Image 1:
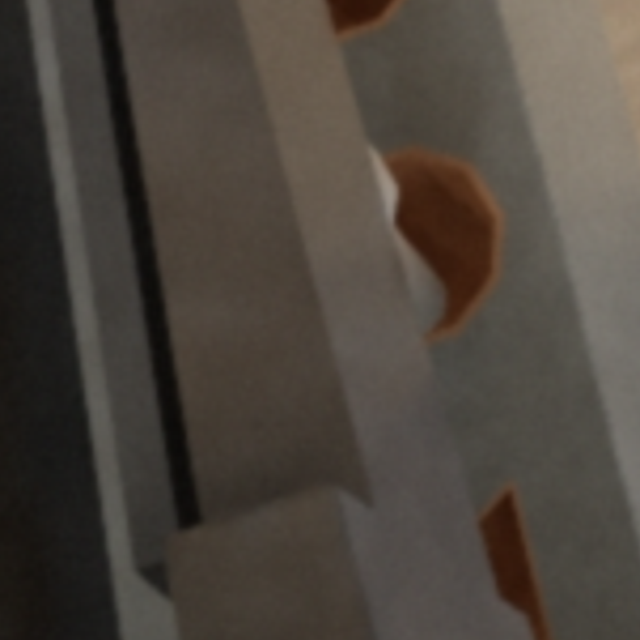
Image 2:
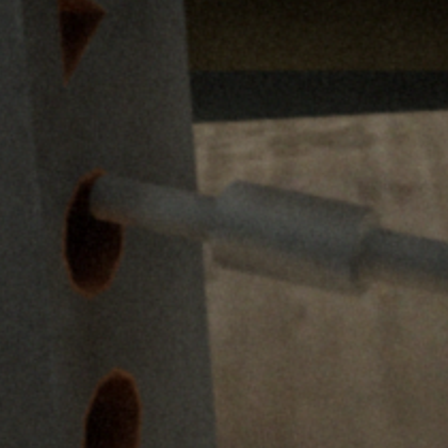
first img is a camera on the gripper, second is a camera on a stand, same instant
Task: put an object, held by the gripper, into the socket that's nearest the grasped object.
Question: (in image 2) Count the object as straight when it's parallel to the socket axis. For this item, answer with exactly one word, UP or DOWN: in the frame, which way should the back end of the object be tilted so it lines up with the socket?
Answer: UP

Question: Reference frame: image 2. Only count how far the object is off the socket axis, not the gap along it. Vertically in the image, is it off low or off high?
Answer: High

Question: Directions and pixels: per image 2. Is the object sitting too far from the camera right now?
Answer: No

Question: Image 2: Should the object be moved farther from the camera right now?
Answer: Yes
